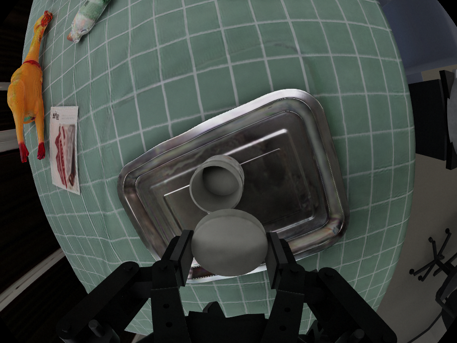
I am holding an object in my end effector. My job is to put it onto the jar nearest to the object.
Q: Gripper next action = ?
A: Tilt the object's back end 3.8° left, pivoting on its leading end. Shift the object 0.022 m left and 0.022 m toward the camera. Then push it straight on.
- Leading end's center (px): (229, 241)
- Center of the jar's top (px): (215, 190)
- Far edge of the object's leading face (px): (220, 266)
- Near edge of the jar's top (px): (221, 164)
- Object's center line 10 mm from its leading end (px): (229, 249)
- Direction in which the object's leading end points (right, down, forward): [0.03, -0.24, 0.97]
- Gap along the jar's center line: 0.035 m
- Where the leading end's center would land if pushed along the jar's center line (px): (233, 219)
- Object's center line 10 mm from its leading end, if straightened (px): (228, 249)
